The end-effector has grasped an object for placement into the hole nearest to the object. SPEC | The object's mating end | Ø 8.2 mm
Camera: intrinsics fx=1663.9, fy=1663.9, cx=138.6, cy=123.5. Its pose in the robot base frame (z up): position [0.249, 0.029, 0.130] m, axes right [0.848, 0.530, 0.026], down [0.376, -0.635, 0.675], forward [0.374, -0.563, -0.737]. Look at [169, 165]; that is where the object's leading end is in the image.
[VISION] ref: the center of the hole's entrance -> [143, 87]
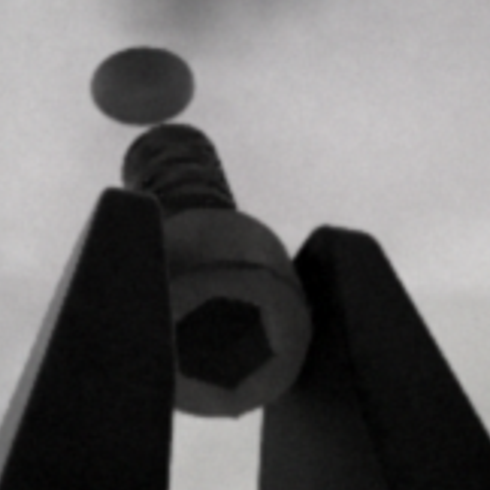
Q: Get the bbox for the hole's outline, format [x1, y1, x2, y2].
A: [92, 48, 194, 125]

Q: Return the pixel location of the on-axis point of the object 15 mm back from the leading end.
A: [194, 249]

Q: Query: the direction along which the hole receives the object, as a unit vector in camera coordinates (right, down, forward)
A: [-0.03, -0.68, 0.74]

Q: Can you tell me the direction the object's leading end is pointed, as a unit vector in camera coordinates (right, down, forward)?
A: [-0.11, -0.40, 0.91]

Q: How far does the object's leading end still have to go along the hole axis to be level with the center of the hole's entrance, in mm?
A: 9.6 mm

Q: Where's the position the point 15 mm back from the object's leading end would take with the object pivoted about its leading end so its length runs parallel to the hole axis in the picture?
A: [176, 300]

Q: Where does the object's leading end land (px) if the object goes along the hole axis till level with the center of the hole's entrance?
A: [164, 89]

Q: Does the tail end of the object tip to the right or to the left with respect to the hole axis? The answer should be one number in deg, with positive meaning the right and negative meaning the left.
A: 6

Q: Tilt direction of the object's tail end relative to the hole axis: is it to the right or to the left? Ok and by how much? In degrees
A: right, 6°

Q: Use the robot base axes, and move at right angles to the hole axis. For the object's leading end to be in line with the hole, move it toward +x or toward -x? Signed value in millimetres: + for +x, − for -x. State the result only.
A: -1.8

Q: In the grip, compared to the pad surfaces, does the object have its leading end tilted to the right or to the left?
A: right

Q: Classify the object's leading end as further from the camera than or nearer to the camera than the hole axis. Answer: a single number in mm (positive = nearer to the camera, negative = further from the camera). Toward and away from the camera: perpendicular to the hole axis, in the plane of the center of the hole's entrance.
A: -0.3

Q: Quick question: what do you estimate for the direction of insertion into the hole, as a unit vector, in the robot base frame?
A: [0.00, 0.00, -1.00]

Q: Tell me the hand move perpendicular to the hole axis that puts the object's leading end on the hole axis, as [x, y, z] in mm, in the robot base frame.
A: [-1.8, -0.8, 0.0]

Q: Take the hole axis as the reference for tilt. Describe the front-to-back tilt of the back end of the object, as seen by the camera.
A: Leaning toward the camera

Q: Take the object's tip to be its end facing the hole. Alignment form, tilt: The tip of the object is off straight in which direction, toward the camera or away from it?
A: The tip is off straight by 18° away from the camera.

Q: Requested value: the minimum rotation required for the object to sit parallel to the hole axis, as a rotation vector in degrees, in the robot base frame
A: [18, 5, 0]
